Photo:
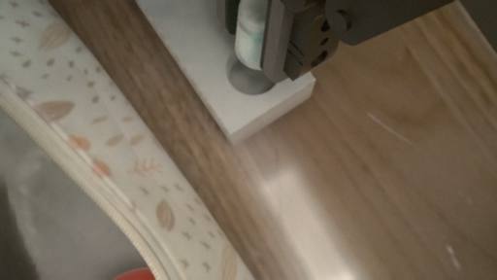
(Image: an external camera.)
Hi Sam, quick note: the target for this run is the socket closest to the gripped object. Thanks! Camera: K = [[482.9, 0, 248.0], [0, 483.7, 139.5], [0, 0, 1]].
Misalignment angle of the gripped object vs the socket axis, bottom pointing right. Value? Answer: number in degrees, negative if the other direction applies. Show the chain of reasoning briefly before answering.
Bottom at x=262, y=48
10 mm back along its center line: x=263, y=28
If it were straight, that would be at x=262, y=35
The difference has a component of 1.5 px right
At about 3.11 px/mm, that's 1.5 / 3.11 = 0.5 mm
Its upper end leans asin(0.5 / 10) = 3° that way, so its bottom points left
Final answer: -3
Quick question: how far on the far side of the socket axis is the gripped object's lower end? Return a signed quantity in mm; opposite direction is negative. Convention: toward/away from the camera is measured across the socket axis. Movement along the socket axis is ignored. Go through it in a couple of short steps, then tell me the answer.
Bottom at x=262, y=48, socket at x=253, y=68
Gap along the axis ≈ 8.8 mm
Pushed straight in, it lands at x=262, y=57
Its miss has a component of 10.7 px away from the camera
Scale that way ≈ 2.64 px/mm
Offset = 10.7 / 2.64 = 4.1 mm
Final answer: +4.1
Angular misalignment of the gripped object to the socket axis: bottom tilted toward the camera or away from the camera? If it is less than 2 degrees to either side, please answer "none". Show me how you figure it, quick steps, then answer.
If it were straight, the gripped object would be seen about 23° from end-on
It's seen about 39° from end-on
Its upper end leans 39 - 23 = 16° away from the camera, so its bottom points toward the camera
Final answer: toward
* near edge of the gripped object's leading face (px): x=263, y=70
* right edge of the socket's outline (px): x=281, y=68
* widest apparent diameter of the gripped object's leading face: 54 px
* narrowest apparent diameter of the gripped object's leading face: 43 px
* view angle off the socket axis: 20 degrees
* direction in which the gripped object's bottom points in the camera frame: [-0.02, 0.47, 0.88]
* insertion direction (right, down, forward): [0.02, 0.21, 0.98]
